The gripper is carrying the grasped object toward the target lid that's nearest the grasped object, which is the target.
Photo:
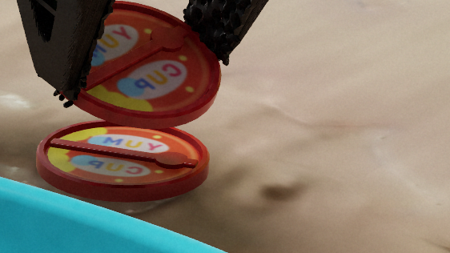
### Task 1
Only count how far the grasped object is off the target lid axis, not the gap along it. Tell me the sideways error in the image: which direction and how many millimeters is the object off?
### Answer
Right, 1.1 mm

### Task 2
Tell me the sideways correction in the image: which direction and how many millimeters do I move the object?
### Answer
Left, 1.1 mm

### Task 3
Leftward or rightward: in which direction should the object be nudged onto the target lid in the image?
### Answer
Leftward

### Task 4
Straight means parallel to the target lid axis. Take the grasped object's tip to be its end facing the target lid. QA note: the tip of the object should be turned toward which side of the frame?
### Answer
Right

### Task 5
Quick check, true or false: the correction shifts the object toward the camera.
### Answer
False

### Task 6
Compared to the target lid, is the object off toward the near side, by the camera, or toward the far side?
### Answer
Toward the near side, 15.8 mm.

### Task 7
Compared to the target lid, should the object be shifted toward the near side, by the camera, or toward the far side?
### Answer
Toward the far side, 15.8 mm.

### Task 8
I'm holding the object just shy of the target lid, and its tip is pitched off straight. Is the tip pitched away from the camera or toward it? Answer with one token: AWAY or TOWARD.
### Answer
AWAY

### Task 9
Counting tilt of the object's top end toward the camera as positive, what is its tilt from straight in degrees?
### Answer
18°
